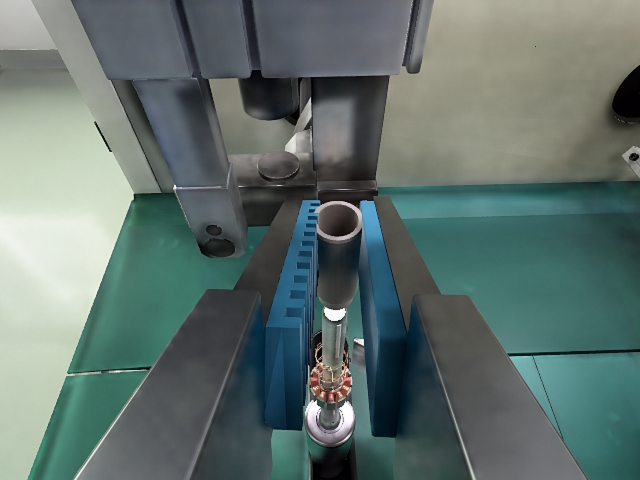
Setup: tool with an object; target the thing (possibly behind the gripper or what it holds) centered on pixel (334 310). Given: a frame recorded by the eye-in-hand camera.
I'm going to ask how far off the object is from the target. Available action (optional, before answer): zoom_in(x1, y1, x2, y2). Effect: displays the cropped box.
zoom_in(260, 210, 410, 360)
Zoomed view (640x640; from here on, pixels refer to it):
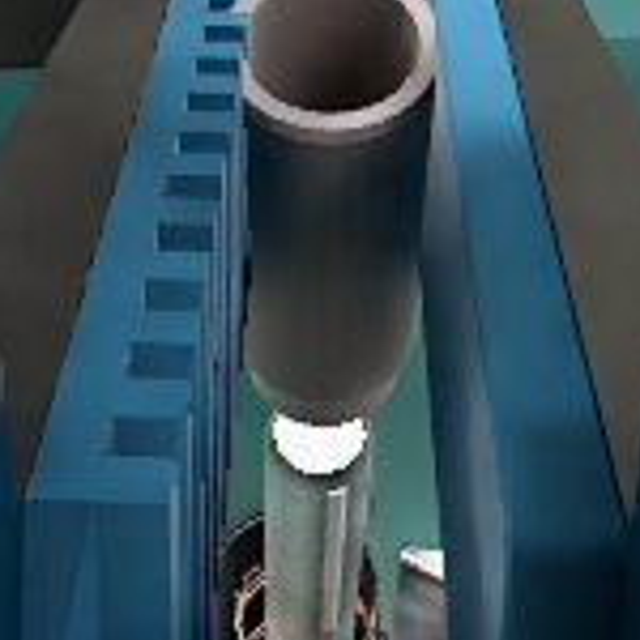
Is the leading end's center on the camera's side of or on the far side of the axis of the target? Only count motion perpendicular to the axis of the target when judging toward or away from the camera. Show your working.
Leading end at (323, 359), target at (319, 430)
Gap along the axis ≈ 12.5 mm
Pushed straight on, it lands at (319, 454)
Its miss has a component of 24.0 px towards the camera
Scale that way ≈ 13.32 px/mm
Offset = 24.0 / 13.32 = 1.8 mm
Answer: camera's side
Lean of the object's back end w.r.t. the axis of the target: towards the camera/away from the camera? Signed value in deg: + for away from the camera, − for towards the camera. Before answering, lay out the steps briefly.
Leading end at (323, 359)
30 mm back along its center line: (329, 49)
If it were straight, that would be at (339, 33)
The difference has a component of 15.2 px towards the camera
At about 15.97 px/mm, that's 15.2 / 15.97 = 1.0 mm
Its back end leans asin(1.0 / 30) = 2° that way, so its leading end points away from the camera
Answer: -2
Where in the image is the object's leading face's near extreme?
(320, 428)
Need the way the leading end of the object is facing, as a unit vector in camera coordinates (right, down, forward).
[0.02, 0.60, 0.80]
